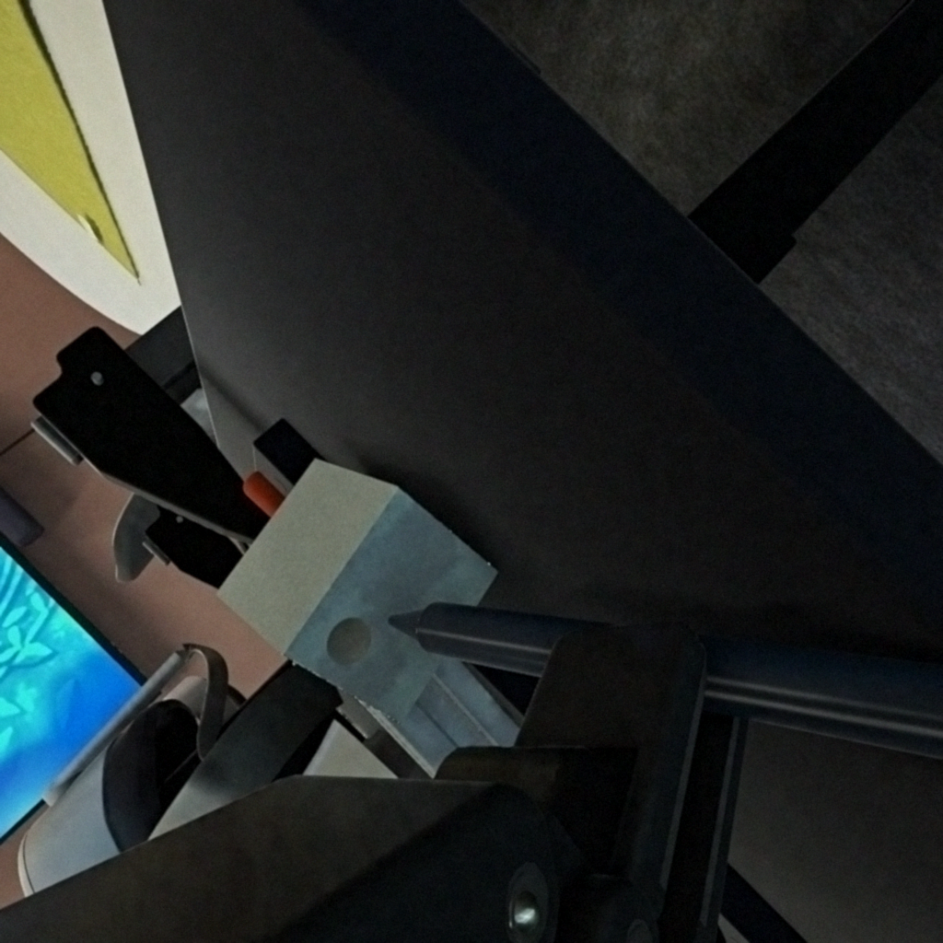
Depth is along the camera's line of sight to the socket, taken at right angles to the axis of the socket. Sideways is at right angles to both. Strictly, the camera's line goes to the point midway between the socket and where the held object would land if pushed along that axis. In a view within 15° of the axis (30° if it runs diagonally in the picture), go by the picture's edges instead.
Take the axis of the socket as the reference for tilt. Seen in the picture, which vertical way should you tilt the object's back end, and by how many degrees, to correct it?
Down, 13°
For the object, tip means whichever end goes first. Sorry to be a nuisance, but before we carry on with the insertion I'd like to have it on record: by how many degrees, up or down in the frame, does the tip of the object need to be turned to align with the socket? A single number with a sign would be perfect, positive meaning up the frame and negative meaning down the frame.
+13°
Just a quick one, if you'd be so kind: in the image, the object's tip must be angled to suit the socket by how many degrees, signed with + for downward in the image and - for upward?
-13°
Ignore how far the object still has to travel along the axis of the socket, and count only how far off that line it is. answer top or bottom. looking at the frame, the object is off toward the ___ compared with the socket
top
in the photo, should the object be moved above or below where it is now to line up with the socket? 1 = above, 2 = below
2
